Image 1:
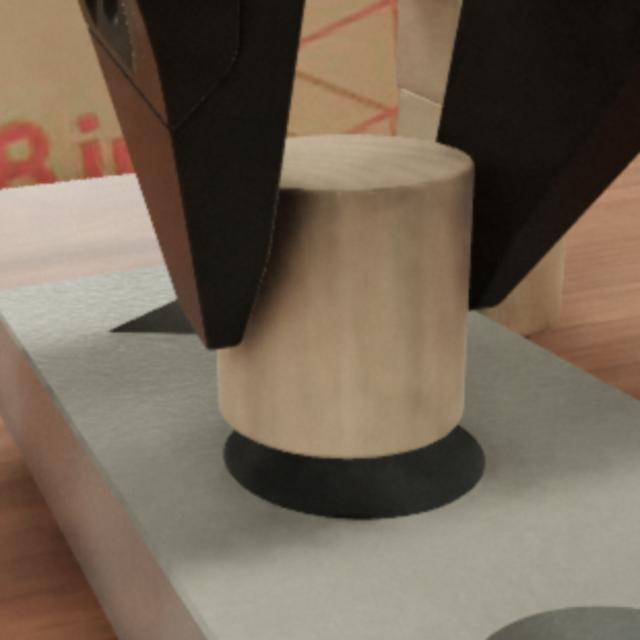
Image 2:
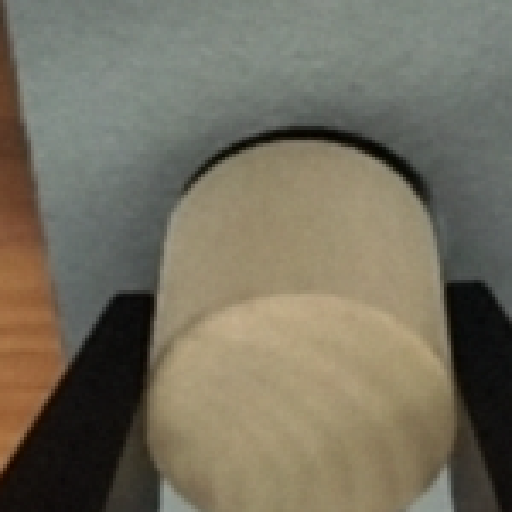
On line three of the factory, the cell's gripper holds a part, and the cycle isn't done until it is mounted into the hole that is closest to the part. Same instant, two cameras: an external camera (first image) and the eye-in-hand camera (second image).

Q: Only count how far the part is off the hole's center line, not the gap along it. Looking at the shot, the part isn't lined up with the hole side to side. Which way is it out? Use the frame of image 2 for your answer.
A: Left
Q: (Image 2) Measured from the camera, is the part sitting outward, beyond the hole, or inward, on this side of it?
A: Inward
